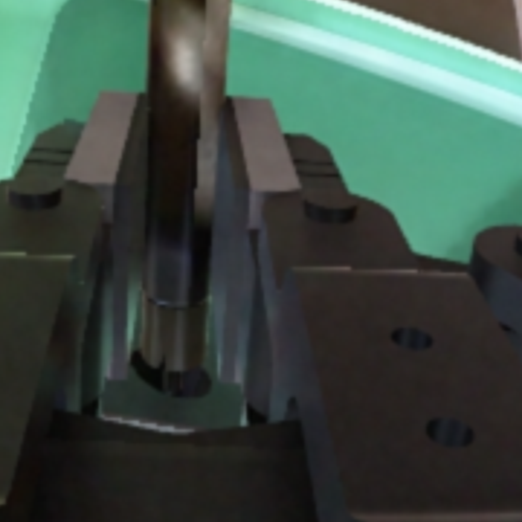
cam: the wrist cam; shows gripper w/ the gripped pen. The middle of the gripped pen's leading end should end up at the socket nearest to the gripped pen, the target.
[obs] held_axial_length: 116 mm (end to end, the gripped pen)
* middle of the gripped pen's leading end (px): (171, 393)
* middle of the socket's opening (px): (171, 372)
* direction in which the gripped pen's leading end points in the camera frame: [-0.05, 0.88, 0.47]
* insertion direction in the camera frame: [-0.32, 0.85, 0.42]
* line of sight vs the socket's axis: 58°
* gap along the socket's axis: 0.8 mm
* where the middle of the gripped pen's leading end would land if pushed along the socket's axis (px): (170, 397)
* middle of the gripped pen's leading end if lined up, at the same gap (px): (172, 368)
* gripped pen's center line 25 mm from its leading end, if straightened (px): (227, 251)
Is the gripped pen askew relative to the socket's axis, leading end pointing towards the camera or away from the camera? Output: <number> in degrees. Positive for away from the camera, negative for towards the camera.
5
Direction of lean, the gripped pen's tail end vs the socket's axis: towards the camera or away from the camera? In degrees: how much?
5° towards
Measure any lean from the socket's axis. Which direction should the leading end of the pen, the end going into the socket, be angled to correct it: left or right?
left
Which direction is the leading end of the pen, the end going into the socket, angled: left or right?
right
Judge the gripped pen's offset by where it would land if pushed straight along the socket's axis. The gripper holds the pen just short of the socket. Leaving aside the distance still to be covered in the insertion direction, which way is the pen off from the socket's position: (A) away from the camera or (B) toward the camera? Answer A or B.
B
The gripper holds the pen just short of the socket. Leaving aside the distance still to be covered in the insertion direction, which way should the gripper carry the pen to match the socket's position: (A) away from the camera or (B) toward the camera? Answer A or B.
A
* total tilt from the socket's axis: 16°
